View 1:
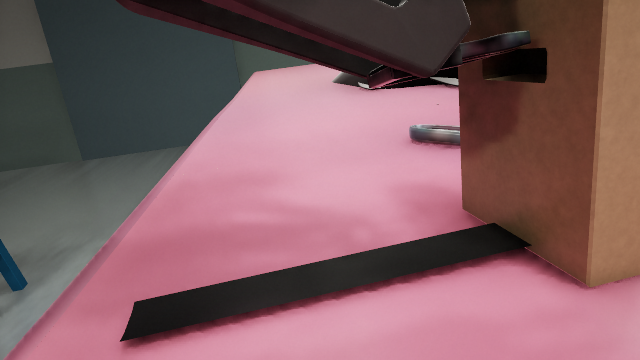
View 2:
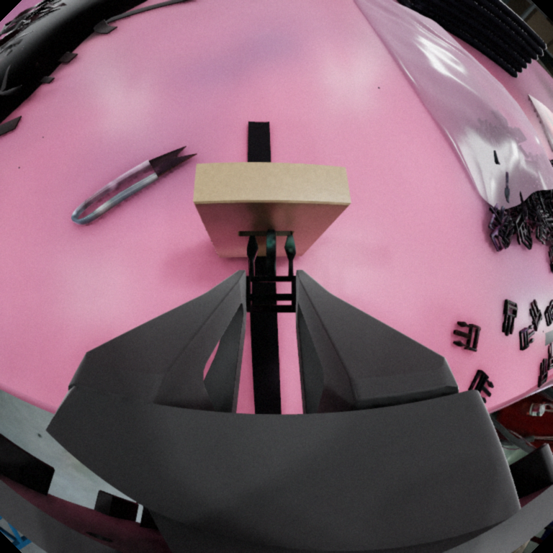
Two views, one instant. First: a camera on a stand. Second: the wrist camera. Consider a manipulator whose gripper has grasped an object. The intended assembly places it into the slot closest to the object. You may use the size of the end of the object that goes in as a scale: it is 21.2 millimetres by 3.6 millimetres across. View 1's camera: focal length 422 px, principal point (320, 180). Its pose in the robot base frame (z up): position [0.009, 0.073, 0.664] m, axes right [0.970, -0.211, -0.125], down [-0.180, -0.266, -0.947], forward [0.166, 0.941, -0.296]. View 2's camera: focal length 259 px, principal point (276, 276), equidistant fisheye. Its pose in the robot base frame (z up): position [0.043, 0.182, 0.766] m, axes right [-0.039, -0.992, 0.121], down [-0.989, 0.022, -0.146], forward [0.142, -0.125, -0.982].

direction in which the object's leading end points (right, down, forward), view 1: [0.97, -0.23, 0.12]
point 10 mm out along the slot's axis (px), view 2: (266, 254)
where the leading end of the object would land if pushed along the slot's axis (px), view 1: (516, 43)
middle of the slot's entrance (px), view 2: (265, 233)
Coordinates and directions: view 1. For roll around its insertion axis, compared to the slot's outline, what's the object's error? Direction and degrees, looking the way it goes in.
Counterclockwise 9°
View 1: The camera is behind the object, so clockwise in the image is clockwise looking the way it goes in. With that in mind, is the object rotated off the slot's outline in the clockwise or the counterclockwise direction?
It's rotated off in the counterclockwise direction.
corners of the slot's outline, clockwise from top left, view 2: (237, 231), (294, 230), (291, 235), (238, 236)
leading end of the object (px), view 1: (515, 43)
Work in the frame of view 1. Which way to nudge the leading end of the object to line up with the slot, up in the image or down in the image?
down
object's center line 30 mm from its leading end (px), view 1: (400, 67)
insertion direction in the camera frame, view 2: [-0.04, -0.99, 0.14]
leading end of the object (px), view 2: (271, 230)
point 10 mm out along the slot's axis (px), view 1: (475, 70)
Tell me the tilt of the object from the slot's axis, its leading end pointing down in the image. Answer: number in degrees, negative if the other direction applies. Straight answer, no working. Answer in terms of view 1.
-3
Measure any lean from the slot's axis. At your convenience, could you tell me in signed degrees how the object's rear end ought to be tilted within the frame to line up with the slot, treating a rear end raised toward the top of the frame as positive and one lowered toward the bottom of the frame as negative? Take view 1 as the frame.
+3°
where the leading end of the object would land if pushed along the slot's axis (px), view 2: (271, 229)
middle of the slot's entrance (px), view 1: (511, 65)
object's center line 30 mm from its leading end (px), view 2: (271, 299)
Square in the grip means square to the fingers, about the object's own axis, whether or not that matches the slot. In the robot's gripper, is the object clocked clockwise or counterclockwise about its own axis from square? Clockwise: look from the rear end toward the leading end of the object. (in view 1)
counterclockwise
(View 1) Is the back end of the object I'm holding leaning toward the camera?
No.
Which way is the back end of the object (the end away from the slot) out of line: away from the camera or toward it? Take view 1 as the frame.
Away from the camera
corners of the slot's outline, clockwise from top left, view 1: (482, 51), (547, 47), (546, 83), (482, 79)
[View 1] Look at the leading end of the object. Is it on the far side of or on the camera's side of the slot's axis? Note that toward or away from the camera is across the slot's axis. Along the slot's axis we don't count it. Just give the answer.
camera's side
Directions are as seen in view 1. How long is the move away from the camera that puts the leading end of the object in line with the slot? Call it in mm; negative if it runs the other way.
2.4
